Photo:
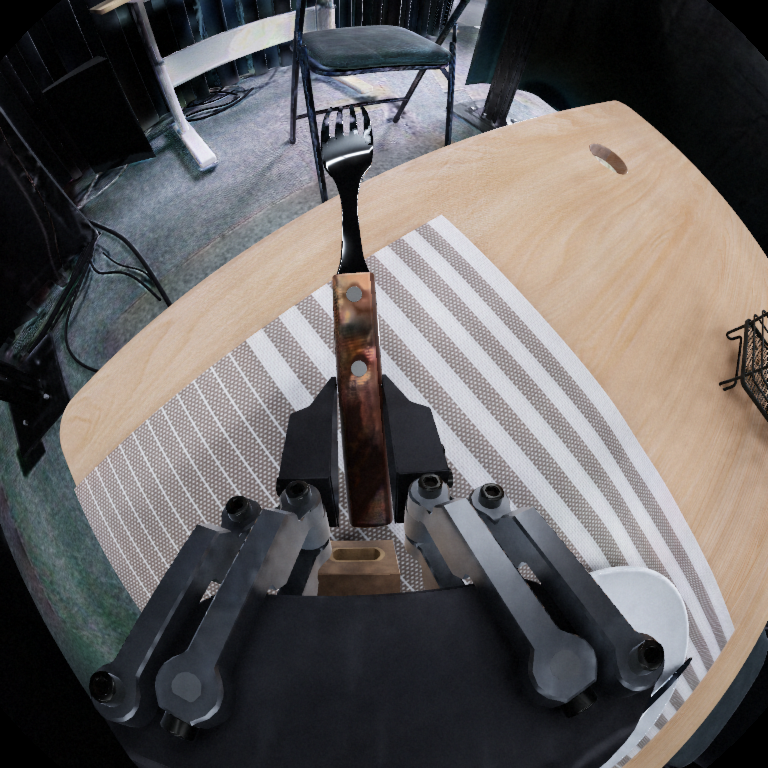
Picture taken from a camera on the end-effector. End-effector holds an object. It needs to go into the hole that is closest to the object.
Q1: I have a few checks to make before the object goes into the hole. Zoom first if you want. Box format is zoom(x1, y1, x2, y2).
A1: zoom(270, 330, 540, 600)
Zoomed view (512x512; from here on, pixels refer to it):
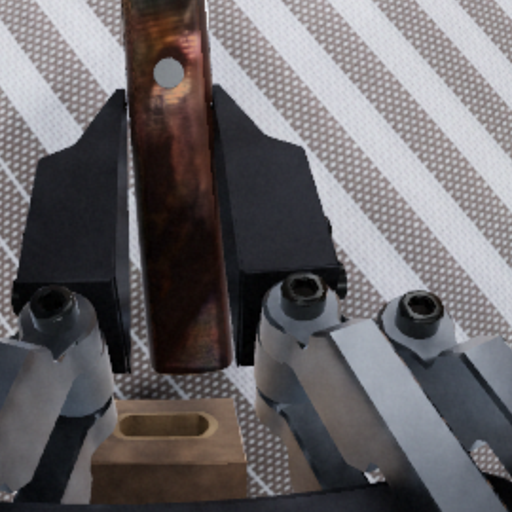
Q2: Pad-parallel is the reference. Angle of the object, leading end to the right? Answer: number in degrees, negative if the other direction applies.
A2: 1
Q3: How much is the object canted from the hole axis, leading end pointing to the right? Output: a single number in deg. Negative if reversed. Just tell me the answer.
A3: 3
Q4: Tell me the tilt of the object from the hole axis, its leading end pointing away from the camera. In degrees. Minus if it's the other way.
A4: 5
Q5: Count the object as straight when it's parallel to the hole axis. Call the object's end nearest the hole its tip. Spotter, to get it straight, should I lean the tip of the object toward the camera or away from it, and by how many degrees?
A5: Toward the camera, 5°
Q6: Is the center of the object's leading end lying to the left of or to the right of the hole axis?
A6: Right
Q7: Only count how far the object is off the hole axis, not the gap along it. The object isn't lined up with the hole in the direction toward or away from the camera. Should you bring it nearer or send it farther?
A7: Nearer
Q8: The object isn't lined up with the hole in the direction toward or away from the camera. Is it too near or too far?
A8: Too far
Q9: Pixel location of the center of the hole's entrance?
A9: x=163, y=425
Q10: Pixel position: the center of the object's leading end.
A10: x=192, y=369
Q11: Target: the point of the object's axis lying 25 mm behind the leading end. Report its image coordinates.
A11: x=183, y=261
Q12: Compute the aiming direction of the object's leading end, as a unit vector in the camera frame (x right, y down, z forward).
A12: [0.06, 1.00, 0.07]
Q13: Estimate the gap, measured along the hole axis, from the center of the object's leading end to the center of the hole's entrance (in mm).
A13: 9.3 mm
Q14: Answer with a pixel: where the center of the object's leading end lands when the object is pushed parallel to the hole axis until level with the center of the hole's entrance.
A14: x=193, y=407
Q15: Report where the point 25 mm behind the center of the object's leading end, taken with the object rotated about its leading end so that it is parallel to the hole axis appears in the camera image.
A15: x=189, y=258
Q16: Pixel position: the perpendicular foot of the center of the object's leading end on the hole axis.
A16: x=162, y=385
